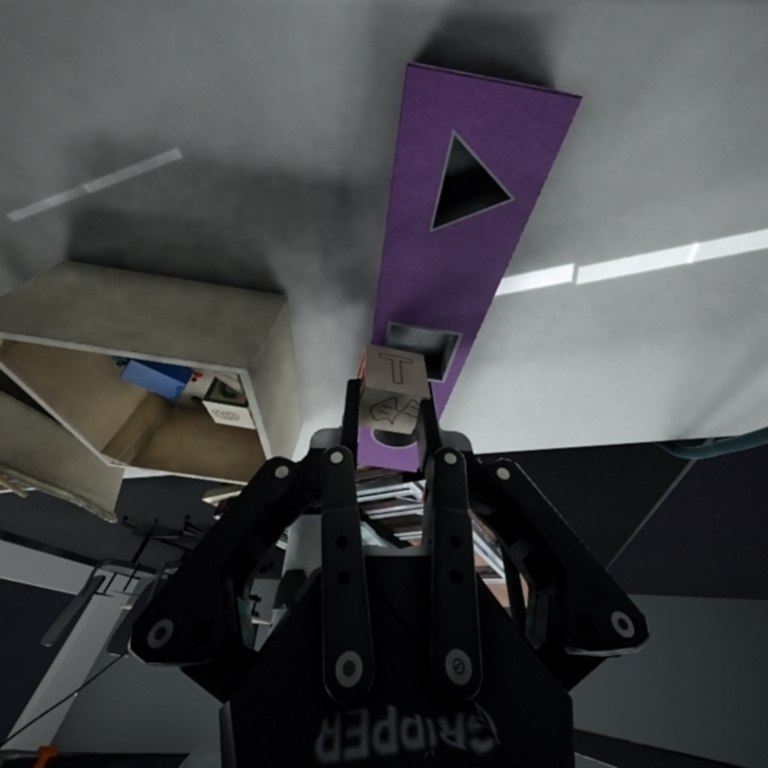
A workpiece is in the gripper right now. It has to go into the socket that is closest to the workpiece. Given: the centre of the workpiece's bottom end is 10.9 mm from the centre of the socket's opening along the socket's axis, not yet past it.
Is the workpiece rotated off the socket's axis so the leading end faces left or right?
Left
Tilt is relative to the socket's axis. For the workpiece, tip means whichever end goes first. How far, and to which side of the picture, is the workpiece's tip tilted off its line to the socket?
6° to the left
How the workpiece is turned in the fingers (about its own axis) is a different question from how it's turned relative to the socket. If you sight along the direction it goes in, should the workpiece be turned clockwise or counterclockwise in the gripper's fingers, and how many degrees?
Counterclockwise, 12 degrees
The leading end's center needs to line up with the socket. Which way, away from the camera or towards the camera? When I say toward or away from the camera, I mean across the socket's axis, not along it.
Towards
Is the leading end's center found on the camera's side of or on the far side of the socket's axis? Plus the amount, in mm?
2.0 mm to the far side
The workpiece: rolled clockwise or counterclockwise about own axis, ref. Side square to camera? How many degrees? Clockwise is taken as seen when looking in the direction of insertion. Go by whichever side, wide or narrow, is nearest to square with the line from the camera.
17° clockwise
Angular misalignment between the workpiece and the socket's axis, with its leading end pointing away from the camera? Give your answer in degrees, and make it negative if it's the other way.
1
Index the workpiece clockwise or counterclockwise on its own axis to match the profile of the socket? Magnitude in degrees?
8° counterclockwise
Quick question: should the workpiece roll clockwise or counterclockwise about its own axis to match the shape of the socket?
Counterclockwise
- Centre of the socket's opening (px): (418, 354)
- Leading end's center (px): (387, 369)
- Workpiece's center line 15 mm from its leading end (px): (388, 390)
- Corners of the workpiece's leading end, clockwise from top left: (366, 342), (423, 354), (406, 391), (354, 382)
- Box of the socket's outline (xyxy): [382, 324, 459, 380]
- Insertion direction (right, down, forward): [0.09, -0.73, 0.68]
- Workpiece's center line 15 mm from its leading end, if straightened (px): (385, 390)
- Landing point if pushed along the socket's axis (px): (389, 355)
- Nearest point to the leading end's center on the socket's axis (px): (418, 368)
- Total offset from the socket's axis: 16.1 mm
